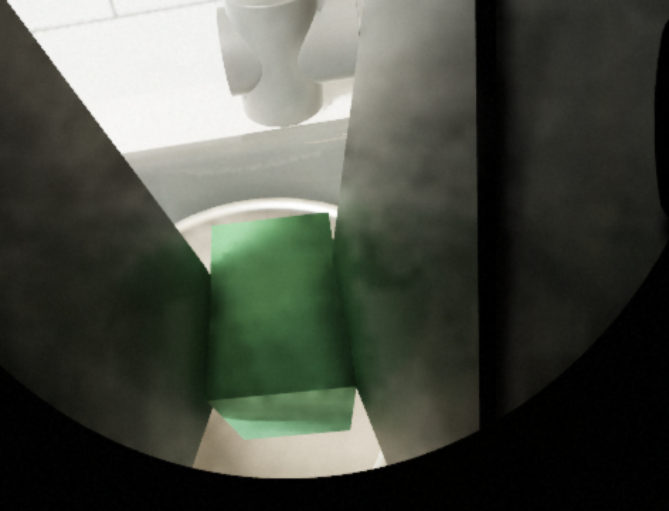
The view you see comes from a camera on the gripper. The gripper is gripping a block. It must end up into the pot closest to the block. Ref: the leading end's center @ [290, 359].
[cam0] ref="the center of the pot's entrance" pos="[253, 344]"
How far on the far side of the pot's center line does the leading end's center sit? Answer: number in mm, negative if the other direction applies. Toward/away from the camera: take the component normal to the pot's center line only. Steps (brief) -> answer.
Leading end at [290, 359], pot at [253, 344]
Gap along the axis ≈ 6.8 mm
Pushed straight in, it lands at [293, 369]
Its miss has a component of 36.6 px towards the camera
Scale that way ≈ 3.21 px/mm
Offset = 36.6 / 3.21 = 11.4 mm
Answer: -11.4

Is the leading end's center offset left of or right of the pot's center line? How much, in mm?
8.7 mm right

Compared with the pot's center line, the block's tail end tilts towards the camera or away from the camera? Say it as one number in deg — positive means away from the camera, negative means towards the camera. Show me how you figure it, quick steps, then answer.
Leading end at [290, 359]
30 mm back along its center line: [278, 310]
If it were straight, that would be at [275, 301]
The difference has a component of 9.2 px towards the camera
At about 4.07 px/mm, that's 9.2 / 4.07 = 2.3 mm
Its tail end leans asin(2.3 / 30) = 4° that way, so its leading end points away from the camera
Answer: -4

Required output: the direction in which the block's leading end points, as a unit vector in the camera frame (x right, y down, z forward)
[0.11, 0.54, 0.83]

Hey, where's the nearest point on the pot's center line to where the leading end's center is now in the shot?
[249, 334]
